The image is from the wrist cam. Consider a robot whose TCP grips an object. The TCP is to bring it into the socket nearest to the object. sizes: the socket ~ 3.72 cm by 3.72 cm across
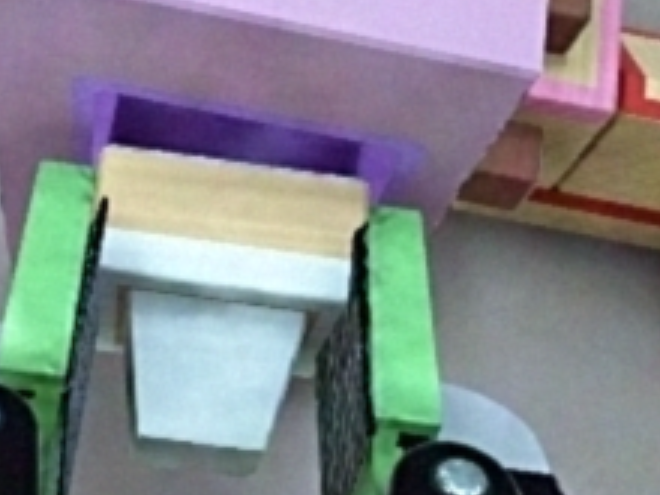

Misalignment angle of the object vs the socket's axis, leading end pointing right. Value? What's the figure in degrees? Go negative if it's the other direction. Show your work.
Leading end at (224, 212)
30 mm back along its center line: (197, 442)
If it were straight, that would be at (182, 439)
The difference has a component of 15.5 px right
At about 8.46 px/mm, that's 15.5 / 8.46 = 1.8 mm
Its tail end leans asin(1.8 / 30) = 3° that way, so its leading end points left
Answer: -3
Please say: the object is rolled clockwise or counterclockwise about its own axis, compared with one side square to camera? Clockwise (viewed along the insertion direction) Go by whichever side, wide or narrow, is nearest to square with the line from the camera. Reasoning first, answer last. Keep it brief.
Across its leading end, its midline runs from (101, 195) to (346, 229)
Square to the camera, that would run from (101, 198) to (347, 226)
So it's rolled about 3° clockwise
Answer: clockwise
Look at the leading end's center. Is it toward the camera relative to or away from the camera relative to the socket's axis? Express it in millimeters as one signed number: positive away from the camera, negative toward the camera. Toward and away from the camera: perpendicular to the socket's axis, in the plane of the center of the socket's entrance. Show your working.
Leading end at (224, 212), socket at (231, 187)
Gap along the axis ≈ 5.3 mm
Pushed straight in, it lands at (231, 175)
Its miss has a component of 11.3 px toward the camera
Scale that way ≈ 3.4 px/mm
Offset = 11.3 / 3.4 = 3.3 mm
Answer: -3.3
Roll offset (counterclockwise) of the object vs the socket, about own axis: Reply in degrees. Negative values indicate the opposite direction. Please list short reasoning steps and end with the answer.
Across its leading end, its midline runs from (101, 195) to (346, 229)
Matched to the socket, that would run from (101, 195) to (346, 229)
So it's rolled about 0°
Answer: 0
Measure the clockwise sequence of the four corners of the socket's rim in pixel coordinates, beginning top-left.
(93, 88), (405, 150), (342, 265), (91, 216)
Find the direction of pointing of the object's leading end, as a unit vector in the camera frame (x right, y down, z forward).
[0.11, -0.93, 0.35]
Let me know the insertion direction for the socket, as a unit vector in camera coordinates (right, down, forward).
[0.17, -0.92, 0.36]
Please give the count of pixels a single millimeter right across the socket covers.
7.6
